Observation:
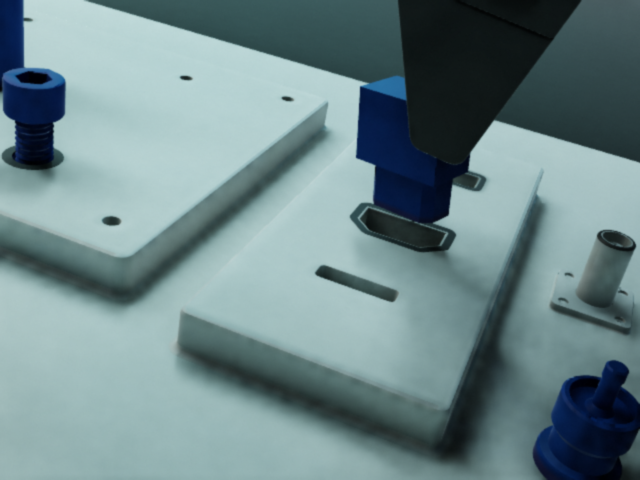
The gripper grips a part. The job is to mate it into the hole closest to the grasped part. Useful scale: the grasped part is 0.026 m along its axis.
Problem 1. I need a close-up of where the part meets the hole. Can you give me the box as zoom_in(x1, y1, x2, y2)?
zoom_in(310, 120, 480, 290)
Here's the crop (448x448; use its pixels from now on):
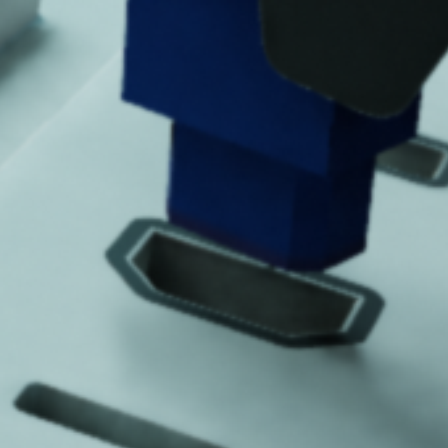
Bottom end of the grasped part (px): (256, 232)
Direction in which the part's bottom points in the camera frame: [-0.03, 0.89, 0.46]
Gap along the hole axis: 5.4 mm
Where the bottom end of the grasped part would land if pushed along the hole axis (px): (242, 288)

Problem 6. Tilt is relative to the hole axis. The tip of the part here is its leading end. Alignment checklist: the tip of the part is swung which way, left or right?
right

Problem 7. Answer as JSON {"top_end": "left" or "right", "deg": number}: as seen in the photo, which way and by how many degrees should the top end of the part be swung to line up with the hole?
{"top_end": "right", "deg": 8}

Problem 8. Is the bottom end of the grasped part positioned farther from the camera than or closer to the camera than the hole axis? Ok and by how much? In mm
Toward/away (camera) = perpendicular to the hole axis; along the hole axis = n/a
0.1 mm closer
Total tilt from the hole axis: 8 degrees
